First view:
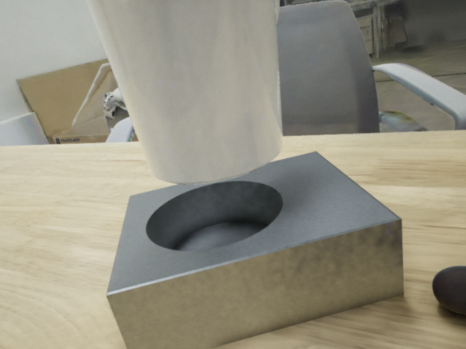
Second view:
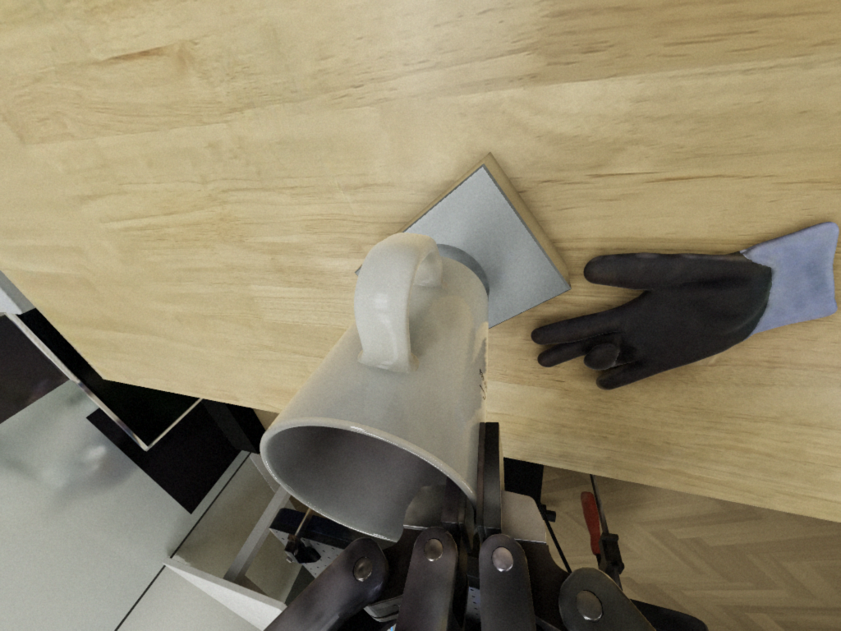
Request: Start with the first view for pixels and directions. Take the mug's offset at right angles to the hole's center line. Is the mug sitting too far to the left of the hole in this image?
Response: No
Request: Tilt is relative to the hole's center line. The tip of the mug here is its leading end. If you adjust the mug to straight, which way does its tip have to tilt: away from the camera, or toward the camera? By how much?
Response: Toward the camera, 2 degrees
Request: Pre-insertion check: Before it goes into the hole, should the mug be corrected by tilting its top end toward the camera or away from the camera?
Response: Its top end should be tilted 2° away from the camera.
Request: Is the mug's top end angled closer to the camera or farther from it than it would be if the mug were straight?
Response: It's angled closer to the camera.
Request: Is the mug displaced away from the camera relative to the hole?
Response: Yes
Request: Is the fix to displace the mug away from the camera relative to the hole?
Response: No
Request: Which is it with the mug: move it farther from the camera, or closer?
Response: Move it closer to the camera, 4 mm.
